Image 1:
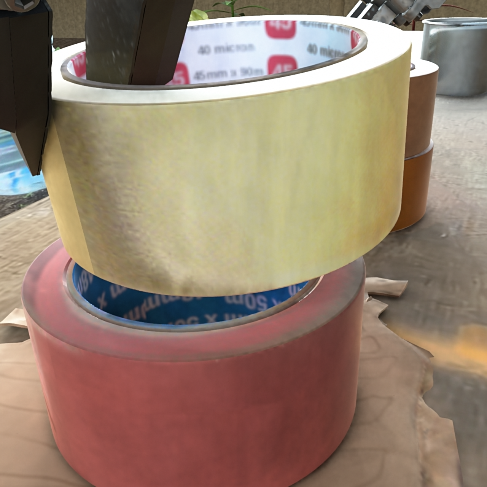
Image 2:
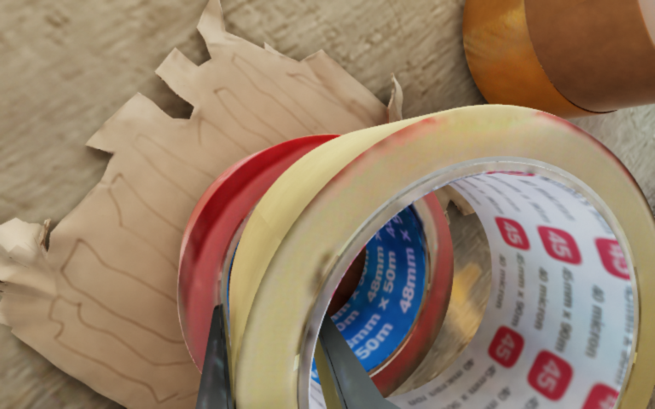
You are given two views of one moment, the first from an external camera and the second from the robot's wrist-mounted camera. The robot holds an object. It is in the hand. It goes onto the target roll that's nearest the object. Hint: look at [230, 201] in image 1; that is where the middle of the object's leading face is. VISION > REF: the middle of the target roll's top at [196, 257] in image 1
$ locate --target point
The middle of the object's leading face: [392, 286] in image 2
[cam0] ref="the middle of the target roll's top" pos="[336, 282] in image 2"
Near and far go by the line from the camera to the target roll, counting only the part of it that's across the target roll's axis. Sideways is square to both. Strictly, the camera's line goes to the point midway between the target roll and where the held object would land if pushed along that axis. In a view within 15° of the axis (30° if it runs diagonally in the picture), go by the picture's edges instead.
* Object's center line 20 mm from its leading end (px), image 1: [223, 138]
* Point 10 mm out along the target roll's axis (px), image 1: [194, 227]
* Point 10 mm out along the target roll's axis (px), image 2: [348, 290]
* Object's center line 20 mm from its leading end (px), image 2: [425, 311]
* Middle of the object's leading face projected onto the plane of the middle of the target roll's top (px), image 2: [369, 275]
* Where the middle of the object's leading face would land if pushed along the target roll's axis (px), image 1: [231, 245]
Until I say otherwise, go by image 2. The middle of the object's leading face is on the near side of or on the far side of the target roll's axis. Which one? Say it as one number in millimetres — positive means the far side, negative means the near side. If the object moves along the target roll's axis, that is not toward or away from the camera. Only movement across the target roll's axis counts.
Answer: 10.2
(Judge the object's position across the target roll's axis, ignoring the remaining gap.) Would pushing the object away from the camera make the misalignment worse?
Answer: Yes
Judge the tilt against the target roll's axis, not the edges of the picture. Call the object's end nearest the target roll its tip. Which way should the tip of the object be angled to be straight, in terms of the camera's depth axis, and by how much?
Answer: Toward the camera, 2.8°
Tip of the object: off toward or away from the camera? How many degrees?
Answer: Away, 2.8°
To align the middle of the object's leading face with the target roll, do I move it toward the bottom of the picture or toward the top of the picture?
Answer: Down
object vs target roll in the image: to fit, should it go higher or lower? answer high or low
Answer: low
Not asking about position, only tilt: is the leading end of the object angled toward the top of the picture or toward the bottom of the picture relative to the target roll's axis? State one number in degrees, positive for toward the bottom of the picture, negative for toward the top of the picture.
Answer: -5.1
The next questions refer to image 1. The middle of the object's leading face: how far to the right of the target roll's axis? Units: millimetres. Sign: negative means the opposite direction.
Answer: 11.3
